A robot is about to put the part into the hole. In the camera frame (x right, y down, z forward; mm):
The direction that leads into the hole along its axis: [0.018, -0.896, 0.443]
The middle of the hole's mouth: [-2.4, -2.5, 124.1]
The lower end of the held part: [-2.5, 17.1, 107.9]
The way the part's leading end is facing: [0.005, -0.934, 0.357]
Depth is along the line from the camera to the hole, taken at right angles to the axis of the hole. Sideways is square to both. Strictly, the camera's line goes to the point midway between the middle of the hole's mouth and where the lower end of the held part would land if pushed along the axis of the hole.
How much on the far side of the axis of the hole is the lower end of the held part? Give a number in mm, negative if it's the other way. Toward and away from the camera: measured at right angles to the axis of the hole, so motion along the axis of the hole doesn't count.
-6
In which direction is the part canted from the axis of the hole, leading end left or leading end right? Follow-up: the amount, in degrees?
1° left
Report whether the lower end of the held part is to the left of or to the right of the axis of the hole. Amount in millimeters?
0 mm
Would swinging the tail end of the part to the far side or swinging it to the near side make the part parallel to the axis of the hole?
near side
